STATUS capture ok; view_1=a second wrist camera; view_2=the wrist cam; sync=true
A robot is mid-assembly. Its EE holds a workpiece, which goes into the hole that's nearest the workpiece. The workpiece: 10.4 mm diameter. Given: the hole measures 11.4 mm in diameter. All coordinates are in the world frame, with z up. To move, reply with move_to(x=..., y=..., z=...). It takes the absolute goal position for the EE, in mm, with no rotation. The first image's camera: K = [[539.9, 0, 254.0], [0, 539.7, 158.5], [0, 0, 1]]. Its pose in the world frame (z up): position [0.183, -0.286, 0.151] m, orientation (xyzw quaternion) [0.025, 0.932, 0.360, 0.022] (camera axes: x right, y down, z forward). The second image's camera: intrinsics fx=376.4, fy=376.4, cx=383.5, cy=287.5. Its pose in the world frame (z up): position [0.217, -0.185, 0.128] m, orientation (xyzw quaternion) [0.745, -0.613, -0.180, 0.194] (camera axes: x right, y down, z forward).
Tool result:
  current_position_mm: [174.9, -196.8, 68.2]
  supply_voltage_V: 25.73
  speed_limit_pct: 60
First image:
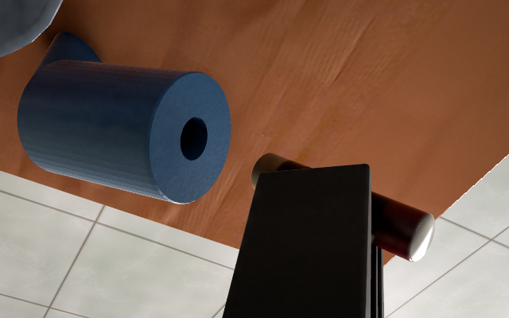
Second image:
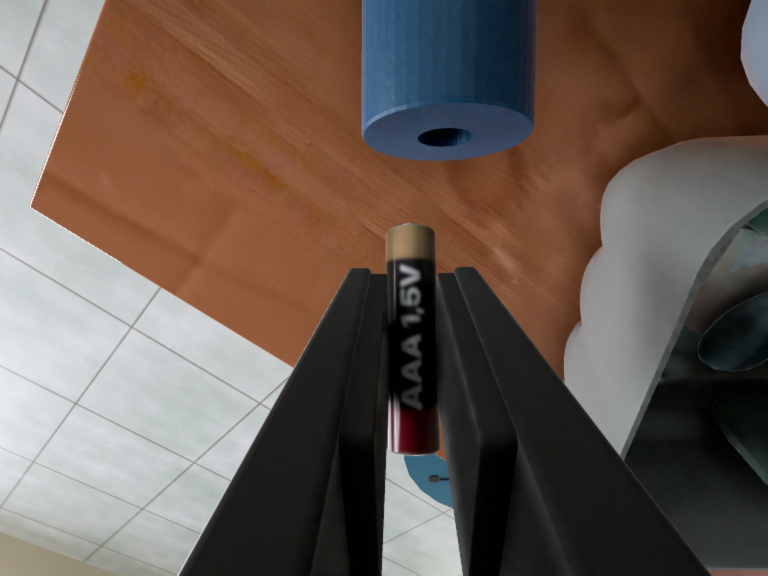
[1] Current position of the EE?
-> [174.9, -196.8, 68.2]

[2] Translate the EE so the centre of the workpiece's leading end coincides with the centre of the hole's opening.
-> move_to(x=192.0, y=-200.6, z=59.7)

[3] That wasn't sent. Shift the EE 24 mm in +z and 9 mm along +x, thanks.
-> move_to(x=183.9, y=-196.8, z=92.2)
